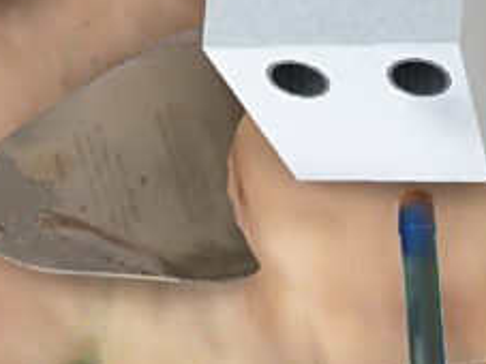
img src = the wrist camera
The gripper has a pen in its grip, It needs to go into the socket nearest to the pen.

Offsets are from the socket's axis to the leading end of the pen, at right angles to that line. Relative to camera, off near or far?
Far

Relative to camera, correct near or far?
Near

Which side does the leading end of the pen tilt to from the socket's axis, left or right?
left

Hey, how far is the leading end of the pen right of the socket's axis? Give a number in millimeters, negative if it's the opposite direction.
1

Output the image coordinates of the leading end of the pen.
(415, 193)

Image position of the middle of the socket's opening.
(419, 78)

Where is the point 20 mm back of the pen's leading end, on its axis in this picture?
(421, 282)

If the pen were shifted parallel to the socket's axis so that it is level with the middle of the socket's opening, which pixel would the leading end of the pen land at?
(422, 97)

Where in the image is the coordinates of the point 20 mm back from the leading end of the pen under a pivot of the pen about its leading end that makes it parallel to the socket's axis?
(408, 282)
